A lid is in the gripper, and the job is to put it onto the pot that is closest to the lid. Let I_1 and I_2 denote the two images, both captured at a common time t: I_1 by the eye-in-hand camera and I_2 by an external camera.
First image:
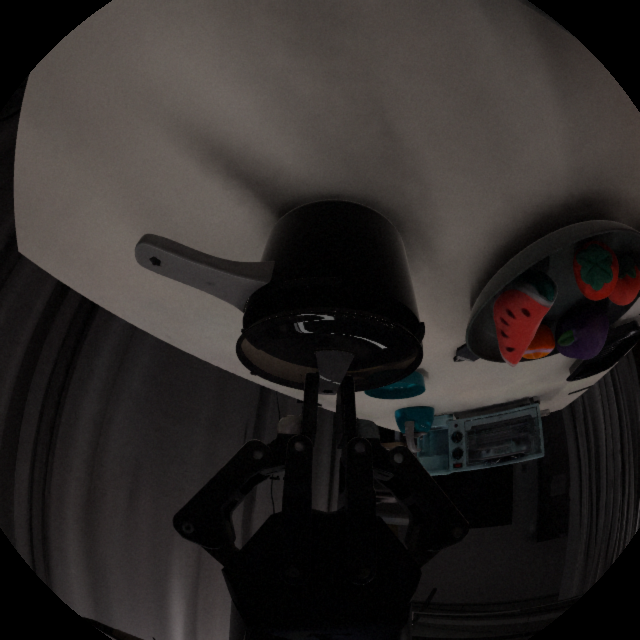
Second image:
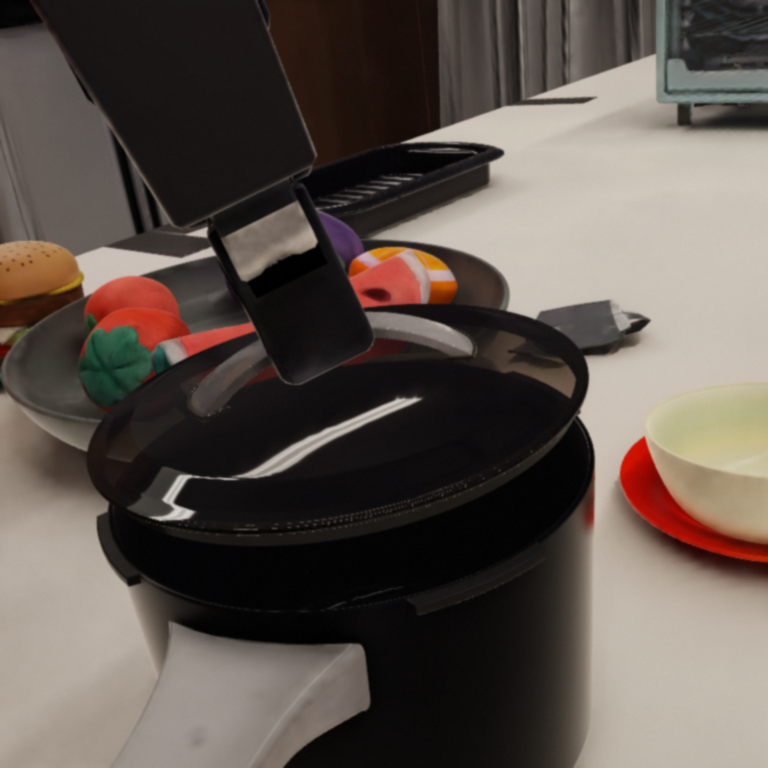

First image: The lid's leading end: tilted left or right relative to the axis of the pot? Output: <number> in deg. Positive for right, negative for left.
-1
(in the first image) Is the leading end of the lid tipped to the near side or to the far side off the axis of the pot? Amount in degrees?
far side, 2°
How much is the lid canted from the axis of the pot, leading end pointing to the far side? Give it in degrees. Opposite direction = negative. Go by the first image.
2
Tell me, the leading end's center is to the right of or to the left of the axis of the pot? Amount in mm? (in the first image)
left, 0.5 mm
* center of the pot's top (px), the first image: (331, 340)
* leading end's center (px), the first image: (329, 358)
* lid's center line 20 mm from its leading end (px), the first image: (327, 389)
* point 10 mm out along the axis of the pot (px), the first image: (330, 354)
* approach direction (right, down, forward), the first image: [0.07, -0.86, 0.51]
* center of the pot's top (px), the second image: (348, 457)
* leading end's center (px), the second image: (339, 410)
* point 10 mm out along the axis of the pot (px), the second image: (342, 419)
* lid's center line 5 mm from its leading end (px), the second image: (336, 390)
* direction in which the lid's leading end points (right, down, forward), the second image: [0.16, 0.90, 0.40]
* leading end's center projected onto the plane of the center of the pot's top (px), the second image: (347, 458)
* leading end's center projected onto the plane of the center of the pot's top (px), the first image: (330, 339)
